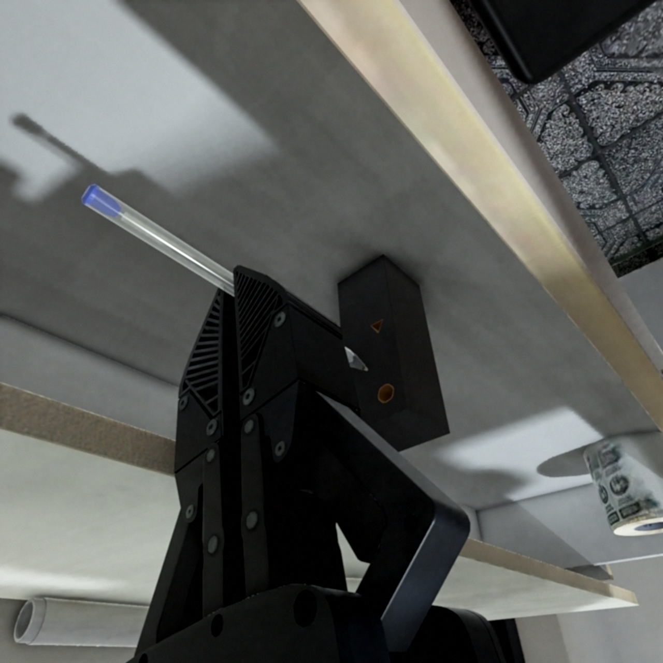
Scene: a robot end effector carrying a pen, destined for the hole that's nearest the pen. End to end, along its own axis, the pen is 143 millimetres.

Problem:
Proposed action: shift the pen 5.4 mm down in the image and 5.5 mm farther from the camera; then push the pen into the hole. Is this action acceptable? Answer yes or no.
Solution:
No. That move goes the wrong way. Shift the pen 5.4 mm down in the image and 5.5 mm closer to the camera. Then push it straight in.
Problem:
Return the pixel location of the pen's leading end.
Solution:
x=367, y=369
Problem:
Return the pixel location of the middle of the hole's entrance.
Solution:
x=385, y=393
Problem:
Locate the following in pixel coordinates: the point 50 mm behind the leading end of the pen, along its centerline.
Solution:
x=295, y=324
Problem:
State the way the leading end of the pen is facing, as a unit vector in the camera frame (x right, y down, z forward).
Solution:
[0.68, 0.45, 0.59]
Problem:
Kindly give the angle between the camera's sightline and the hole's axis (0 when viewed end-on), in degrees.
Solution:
43 degrees
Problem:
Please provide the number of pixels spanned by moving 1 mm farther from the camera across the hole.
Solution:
1.5
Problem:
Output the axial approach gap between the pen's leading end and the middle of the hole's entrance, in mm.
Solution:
14.2 mm
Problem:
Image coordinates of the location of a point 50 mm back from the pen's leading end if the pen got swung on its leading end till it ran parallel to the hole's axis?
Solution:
x=295, y=326
